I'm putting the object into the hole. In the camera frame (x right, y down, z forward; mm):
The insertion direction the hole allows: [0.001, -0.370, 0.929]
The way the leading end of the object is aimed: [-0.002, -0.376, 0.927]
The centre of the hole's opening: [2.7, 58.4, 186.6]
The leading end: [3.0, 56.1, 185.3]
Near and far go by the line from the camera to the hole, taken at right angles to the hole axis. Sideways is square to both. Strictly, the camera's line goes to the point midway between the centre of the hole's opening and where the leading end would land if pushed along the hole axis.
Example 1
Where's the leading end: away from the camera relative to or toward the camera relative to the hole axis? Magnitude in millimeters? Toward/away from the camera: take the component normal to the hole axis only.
toward, 2.6 mm
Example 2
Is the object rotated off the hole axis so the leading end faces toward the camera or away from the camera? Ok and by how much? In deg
0 degrees
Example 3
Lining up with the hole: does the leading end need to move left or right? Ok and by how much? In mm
left, 0.3 mm
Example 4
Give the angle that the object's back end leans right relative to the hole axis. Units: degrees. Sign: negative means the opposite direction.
0
